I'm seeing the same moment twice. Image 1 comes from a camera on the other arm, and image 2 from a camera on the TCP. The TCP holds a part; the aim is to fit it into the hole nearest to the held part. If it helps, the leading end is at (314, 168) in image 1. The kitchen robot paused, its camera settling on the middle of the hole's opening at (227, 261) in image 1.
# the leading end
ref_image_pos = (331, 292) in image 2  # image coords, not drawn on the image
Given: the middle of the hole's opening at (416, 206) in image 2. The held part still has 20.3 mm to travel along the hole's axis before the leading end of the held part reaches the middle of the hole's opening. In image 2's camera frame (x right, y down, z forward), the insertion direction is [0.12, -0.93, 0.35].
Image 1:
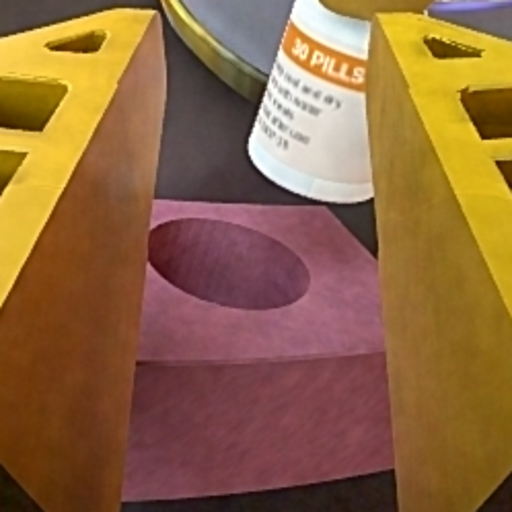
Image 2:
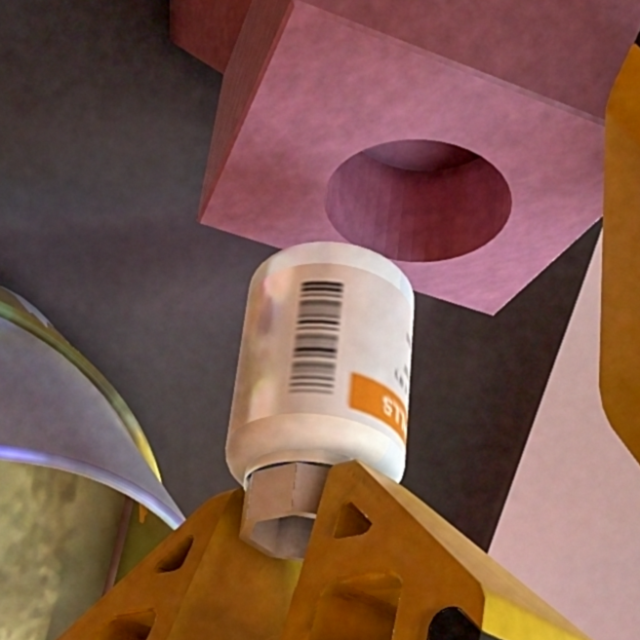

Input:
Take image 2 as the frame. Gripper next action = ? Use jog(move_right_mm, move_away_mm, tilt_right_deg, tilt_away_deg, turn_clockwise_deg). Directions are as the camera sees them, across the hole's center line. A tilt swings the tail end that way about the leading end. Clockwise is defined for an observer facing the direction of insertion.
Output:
jog(12.0, 3.2, -1, 4, 0)
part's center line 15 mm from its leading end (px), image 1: (339, 98)
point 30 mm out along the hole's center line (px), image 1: (269, 120)
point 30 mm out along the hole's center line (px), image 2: (401, 364)
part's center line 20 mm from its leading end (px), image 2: (320, 402)
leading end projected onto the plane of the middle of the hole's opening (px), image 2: (344, 187)
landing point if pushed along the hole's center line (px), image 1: (285, 257)
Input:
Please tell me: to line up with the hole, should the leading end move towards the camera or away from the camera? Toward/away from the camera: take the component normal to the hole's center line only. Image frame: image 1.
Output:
towards
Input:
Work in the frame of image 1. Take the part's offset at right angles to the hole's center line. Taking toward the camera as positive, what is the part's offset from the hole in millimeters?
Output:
-7.5 mm
